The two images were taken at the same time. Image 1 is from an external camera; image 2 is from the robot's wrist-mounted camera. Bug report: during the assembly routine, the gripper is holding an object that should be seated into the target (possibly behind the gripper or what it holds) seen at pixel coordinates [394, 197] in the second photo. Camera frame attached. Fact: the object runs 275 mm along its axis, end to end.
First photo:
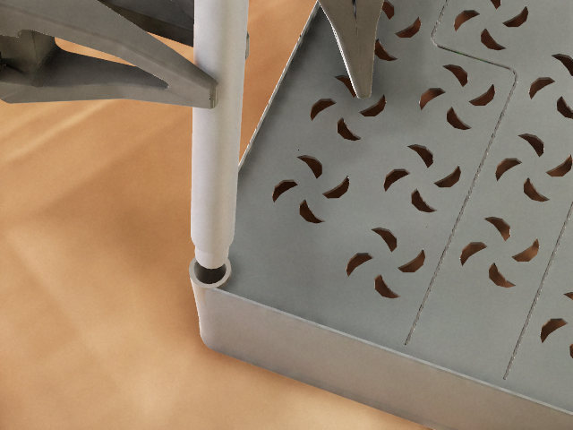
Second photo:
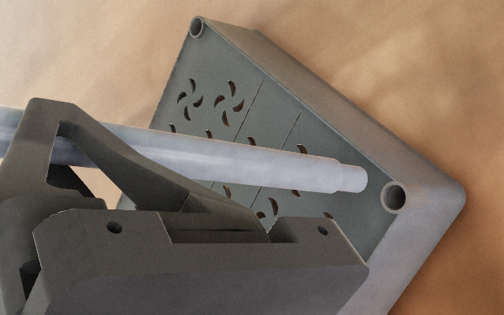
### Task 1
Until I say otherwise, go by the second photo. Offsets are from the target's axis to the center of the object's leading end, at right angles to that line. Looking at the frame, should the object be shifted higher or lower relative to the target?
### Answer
Lower

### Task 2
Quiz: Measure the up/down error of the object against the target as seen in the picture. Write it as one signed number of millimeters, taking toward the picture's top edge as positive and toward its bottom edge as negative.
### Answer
+8.5 mm

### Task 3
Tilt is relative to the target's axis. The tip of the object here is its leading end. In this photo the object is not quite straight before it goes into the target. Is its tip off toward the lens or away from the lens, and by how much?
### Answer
Toward the lens, 6°

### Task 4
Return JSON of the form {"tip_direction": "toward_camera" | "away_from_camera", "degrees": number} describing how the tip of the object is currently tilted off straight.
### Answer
{"tip_direction": "toward_camera", "degrees": 6}

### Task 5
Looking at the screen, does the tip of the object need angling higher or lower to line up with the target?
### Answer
Higher

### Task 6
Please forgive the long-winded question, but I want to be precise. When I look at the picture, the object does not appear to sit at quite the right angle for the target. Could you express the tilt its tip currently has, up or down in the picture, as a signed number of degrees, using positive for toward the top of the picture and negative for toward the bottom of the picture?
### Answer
-4°

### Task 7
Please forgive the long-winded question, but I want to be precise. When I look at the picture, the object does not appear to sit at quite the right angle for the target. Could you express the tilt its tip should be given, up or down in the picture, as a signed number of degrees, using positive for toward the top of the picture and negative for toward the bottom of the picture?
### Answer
+4°

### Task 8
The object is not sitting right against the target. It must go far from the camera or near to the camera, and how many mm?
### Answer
Near to the camera, by 1.7 mm.
